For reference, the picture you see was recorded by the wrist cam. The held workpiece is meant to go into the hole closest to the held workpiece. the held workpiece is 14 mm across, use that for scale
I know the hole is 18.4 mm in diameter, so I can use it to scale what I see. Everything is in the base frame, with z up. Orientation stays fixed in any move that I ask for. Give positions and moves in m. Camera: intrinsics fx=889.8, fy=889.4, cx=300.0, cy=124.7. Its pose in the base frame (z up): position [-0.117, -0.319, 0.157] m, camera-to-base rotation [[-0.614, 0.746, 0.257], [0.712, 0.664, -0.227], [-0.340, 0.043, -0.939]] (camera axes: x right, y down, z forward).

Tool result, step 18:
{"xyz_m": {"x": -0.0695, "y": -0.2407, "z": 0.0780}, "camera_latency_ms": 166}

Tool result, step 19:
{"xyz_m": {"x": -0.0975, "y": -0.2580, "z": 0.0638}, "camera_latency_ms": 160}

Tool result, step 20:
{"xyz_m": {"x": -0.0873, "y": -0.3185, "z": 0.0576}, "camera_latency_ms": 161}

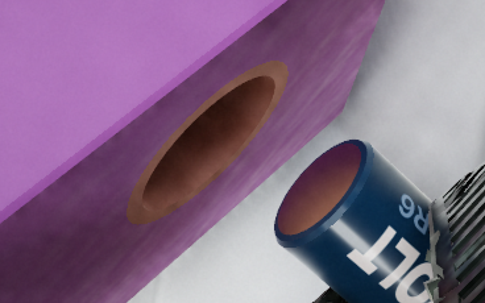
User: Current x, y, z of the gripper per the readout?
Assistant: {"x": -0.0873, "y": -0.3185, "z": 0.0576}
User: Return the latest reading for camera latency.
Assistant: 161 ms
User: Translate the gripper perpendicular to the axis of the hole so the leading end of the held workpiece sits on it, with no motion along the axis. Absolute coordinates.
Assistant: {"x": -0.0841, "y": -0.3185, "z": 0.0618}
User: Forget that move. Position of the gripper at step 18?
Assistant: {"x": -0.0695, "y": -0.2407, "z": 0.0780}
